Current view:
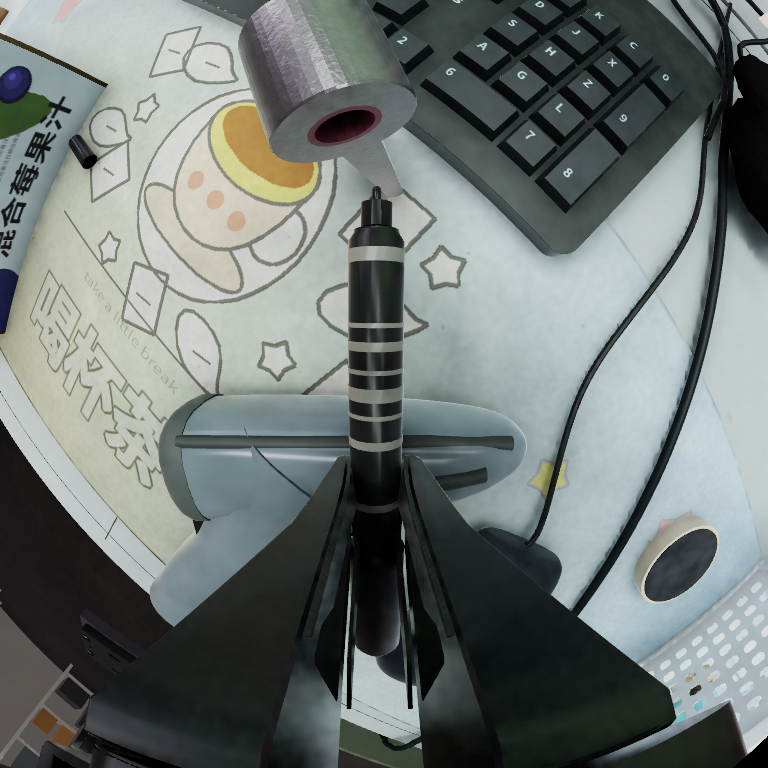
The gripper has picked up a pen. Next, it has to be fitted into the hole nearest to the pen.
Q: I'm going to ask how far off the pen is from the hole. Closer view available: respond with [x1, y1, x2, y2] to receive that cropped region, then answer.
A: [200, 30, 590, 420]
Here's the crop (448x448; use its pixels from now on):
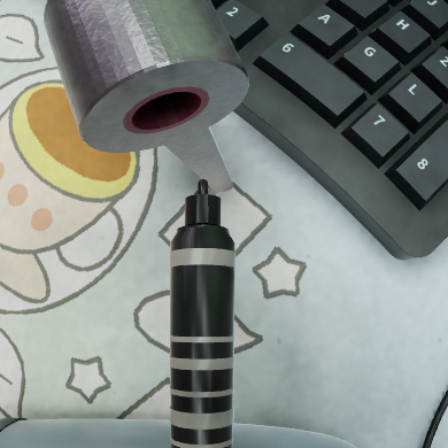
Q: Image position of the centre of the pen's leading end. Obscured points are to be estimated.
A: (203, 179)
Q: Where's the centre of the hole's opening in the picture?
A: (166, 111)
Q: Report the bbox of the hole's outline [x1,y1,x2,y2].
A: [131, 91, 201, 129]
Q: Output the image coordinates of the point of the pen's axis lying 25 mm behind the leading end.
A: (202, 303)
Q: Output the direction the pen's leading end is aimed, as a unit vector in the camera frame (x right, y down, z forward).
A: [0.01, -0.98, -0.21]
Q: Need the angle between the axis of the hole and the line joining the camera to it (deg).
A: 63
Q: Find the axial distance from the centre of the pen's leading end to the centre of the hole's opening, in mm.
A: 13
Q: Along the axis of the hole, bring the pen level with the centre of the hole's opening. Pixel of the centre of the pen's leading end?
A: (181, 124)
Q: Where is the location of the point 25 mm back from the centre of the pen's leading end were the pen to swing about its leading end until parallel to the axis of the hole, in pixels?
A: (246, 296)
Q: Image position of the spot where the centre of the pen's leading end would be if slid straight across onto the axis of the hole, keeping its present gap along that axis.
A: (189, 170)
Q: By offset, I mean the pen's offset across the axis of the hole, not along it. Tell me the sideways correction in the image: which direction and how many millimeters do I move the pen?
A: Left, 2 mm
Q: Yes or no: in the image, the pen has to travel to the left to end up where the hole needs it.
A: Yes
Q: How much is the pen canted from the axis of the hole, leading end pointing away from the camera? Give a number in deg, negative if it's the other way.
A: 2
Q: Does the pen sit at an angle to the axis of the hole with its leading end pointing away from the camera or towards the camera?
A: Away
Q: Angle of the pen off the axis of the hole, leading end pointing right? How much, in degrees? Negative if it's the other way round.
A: 20
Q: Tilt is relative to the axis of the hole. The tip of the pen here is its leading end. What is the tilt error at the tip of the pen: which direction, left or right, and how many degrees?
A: Right, 20°
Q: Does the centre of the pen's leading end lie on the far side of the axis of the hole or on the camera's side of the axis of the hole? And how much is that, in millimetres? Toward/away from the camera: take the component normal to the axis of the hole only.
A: 8 mm to the far side
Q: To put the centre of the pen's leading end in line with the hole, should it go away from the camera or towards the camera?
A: Towards
